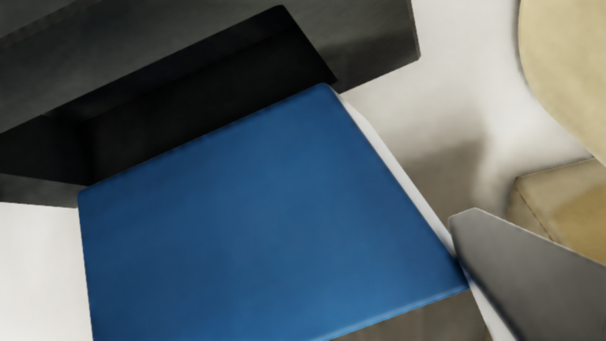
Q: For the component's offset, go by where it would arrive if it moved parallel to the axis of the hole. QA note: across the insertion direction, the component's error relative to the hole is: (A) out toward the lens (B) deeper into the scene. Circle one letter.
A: B

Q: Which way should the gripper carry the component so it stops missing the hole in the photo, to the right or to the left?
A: It should carry it to the left.

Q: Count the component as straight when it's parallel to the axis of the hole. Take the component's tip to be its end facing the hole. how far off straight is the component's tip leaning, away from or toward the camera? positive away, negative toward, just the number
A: -2°

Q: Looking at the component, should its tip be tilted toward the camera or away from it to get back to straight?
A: away
